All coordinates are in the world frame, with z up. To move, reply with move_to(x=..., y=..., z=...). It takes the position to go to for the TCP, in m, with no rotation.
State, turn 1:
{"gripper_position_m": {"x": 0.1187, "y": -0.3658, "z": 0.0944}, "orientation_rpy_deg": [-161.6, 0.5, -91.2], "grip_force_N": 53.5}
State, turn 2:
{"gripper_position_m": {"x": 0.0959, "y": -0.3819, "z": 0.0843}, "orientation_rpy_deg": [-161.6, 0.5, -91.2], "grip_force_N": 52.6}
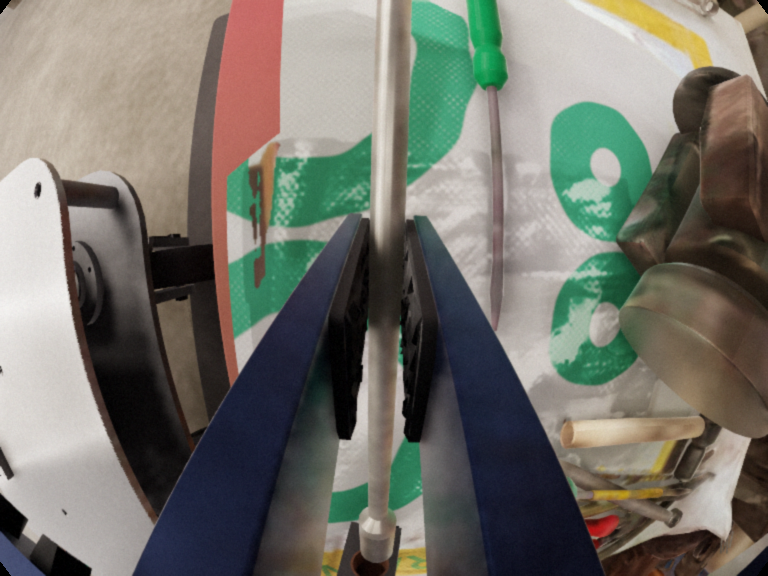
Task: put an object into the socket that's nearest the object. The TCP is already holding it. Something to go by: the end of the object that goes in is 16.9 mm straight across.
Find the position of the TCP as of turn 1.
{"x": 0.1187, "y": -0.3658, "z": 0.0944}
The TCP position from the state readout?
{"x": 0.0959, "y": -0.3819, "z": 0.0843}
